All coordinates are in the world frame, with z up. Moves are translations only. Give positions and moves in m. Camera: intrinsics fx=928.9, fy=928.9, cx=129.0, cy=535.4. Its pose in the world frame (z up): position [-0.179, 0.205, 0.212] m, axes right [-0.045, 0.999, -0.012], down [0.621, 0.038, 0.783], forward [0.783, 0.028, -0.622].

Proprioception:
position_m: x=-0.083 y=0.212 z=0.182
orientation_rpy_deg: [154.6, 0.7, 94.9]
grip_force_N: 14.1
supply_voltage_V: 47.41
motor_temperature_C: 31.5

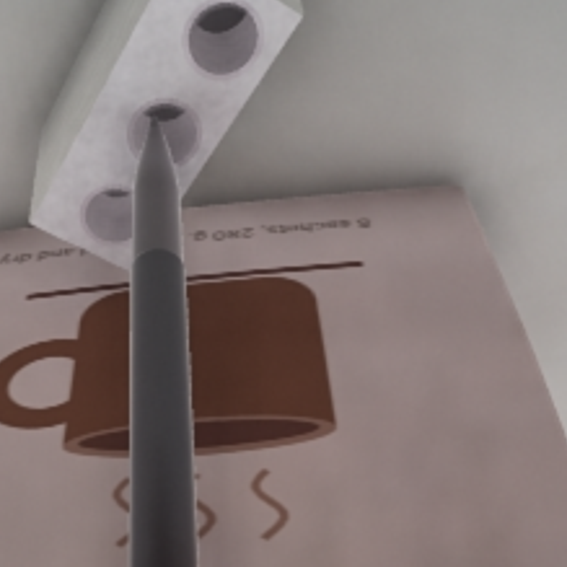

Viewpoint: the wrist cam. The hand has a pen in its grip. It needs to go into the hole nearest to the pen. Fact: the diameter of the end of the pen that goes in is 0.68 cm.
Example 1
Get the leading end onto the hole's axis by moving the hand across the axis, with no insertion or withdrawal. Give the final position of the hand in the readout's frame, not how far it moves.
x=-0.080 y=0.214 z=0.182

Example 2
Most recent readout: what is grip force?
14.1 N

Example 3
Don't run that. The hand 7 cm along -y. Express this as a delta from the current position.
x=0.000 y=-0.070 z=0.000
